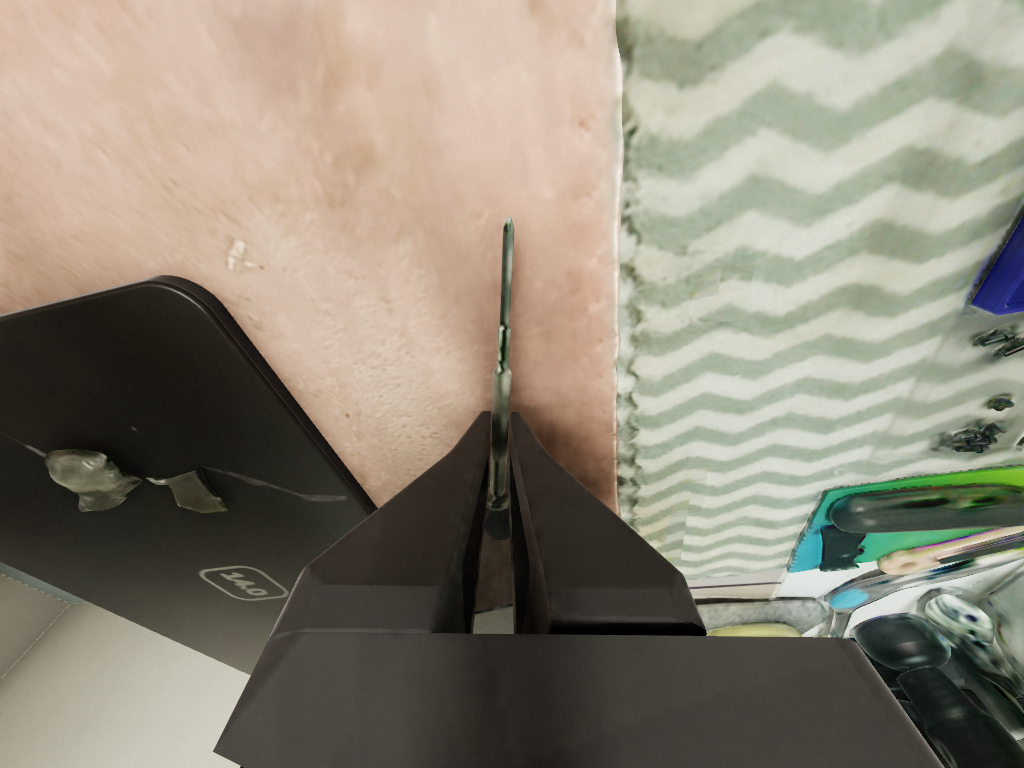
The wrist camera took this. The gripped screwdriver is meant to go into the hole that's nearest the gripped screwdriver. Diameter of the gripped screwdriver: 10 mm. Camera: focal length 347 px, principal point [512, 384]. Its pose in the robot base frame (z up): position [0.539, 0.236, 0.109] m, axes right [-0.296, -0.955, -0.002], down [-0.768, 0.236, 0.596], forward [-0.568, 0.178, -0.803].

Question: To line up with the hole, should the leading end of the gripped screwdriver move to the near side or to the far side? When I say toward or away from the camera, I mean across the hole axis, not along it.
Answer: near side
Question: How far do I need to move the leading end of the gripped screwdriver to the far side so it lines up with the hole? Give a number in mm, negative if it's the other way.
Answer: -8.3
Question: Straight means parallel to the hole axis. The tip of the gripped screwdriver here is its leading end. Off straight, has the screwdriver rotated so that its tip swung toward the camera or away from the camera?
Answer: Toward the camera
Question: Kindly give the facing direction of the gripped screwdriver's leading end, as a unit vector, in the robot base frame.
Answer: [-0.93, 0.34, 0.10]
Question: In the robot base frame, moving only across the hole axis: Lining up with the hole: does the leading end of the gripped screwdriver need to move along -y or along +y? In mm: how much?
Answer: -y, 1.8 mm
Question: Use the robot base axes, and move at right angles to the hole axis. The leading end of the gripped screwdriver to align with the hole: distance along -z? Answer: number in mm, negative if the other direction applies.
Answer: -8.1
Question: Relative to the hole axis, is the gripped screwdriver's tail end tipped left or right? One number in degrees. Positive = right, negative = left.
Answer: 9
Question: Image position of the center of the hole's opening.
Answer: [501, 523]
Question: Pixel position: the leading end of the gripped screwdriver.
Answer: [497, 501]
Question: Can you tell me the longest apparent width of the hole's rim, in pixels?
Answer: 34 px
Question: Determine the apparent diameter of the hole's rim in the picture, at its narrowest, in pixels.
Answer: 30 px
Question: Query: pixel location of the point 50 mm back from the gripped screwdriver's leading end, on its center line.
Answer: [501, 396]
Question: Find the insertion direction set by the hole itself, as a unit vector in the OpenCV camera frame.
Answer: [0.10, 0.80, 0.59]
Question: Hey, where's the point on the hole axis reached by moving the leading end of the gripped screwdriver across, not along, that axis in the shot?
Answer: [500, 520]
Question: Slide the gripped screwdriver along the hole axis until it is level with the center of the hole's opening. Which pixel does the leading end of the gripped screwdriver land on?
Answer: [497, 505]
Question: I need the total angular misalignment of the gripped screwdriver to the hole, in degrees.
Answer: 10°
